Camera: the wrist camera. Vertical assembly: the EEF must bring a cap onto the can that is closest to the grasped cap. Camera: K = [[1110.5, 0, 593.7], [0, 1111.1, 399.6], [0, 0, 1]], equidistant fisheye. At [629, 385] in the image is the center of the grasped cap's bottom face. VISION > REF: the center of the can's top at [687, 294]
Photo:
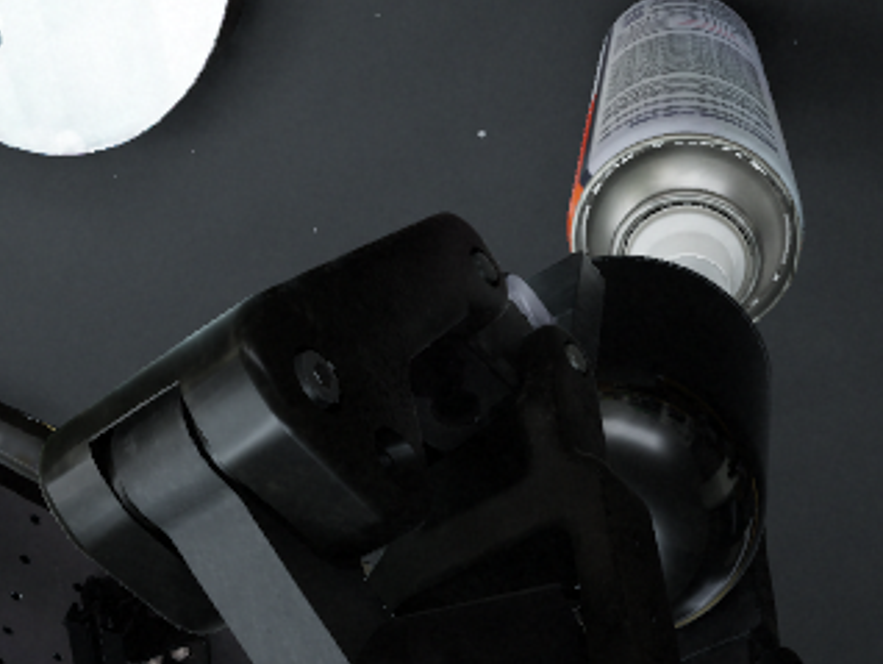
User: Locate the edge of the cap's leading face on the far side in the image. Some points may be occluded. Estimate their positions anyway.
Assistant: [628, 500]
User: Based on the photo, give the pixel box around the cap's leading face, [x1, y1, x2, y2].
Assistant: [490, 254, 773, 500]
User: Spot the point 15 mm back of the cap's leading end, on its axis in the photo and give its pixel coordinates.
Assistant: [620, 428]
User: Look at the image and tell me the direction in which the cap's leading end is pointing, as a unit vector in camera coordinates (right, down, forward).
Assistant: [0.14, -0.51, 0.85]
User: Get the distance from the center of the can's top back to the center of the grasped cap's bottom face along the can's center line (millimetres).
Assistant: 21.3
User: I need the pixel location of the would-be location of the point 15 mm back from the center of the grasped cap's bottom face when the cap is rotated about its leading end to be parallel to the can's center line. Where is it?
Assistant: [627, 431]
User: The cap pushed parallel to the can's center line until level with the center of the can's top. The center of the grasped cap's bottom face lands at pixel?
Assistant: [633, 328]
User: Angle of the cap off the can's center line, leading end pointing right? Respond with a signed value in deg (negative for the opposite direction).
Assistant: 5
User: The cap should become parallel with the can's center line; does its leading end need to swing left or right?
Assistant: Left
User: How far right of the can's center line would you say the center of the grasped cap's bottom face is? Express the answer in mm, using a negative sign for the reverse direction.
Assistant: -10.8
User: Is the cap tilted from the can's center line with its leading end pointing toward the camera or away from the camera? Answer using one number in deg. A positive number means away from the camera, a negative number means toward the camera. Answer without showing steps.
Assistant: 2
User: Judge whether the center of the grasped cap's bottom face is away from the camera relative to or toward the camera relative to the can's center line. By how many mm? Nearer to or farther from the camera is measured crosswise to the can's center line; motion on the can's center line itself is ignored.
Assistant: 8.0 mm away
